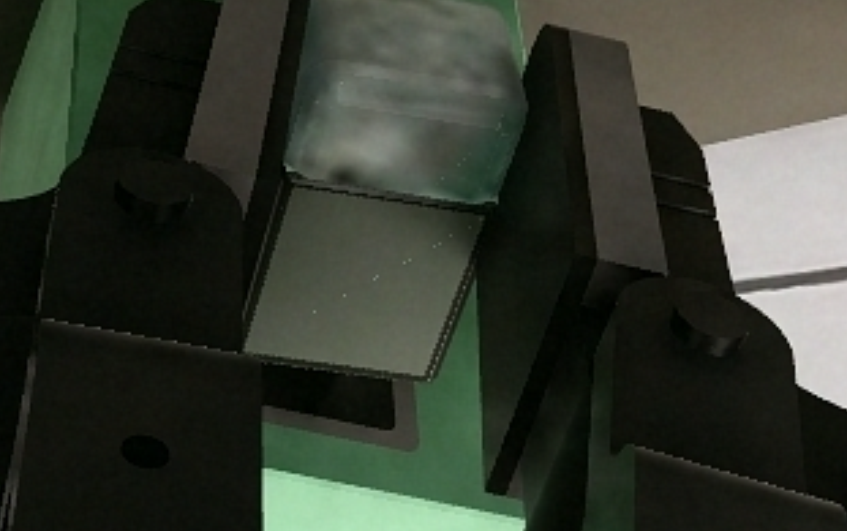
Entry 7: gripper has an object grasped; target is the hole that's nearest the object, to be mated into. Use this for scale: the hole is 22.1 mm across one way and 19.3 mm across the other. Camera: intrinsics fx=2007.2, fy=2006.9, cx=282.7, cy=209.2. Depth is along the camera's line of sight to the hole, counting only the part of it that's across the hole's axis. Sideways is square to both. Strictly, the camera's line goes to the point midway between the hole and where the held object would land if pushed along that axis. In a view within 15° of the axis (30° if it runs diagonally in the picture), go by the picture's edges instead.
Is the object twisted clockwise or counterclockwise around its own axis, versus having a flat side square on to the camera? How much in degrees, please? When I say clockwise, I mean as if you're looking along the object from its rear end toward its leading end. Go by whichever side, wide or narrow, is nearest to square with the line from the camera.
16° counterclockwise
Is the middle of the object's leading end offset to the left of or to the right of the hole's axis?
right
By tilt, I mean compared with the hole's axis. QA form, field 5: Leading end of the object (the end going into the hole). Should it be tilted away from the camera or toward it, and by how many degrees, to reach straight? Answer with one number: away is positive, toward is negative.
4°
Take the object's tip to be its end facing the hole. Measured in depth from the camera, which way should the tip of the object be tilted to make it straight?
Away from the camera
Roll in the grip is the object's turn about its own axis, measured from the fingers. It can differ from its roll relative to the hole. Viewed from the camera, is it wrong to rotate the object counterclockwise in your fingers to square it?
Yes
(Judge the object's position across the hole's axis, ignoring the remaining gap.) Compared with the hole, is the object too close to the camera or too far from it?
Too close
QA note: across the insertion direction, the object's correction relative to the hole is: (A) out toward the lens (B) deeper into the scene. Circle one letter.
B
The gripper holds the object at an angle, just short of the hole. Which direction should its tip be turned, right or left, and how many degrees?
Left, 9 degrees
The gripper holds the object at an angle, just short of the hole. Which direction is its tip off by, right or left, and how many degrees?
Right, 9 degrees
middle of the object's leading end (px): [323, 313]
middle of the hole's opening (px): [283, 330]
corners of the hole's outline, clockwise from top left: [175, 231], [384, 279], [396, 432], [171, 385]
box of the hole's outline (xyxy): [171, 231, 396, 432]
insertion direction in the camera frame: [-0.34, 0.66, 0.67]
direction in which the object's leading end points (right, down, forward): [-0.23, 0.76, 0.61]
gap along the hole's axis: 6.0 mm
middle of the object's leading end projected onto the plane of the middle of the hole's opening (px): [301, 352]
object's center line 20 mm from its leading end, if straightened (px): [405, 168]
